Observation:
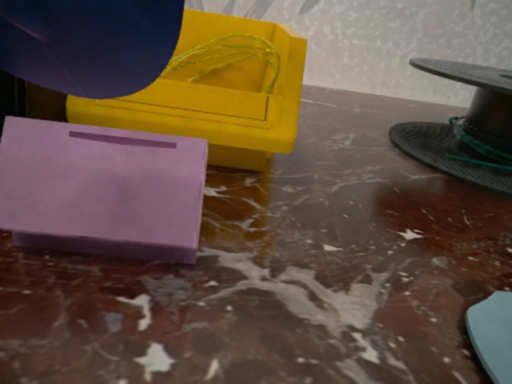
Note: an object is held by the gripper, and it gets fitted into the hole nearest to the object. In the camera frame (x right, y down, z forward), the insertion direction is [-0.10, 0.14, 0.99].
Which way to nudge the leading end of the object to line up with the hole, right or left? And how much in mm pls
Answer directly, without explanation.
2.6 mm right
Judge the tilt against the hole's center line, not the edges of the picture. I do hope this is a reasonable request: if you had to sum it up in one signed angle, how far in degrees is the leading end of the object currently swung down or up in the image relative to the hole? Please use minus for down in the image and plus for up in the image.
-2.3°
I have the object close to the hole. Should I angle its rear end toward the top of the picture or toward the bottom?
Bottom
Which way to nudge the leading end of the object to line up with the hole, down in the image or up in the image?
down
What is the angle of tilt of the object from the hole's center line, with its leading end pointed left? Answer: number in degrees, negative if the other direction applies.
-0.7
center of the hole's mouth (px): (123, 140)
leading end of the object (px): (89, 96)
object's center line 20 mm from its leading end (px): (61, 60)
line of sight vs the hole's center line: 19.0 deg
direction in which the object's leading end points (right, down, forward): [-0.08, 0.18, 0.98]
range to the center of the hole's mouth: 14.9 cm
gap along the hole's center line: 29.8 mm
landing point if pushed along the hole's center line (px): (115, 128)
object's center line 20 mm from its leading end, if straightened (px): (62, 64)
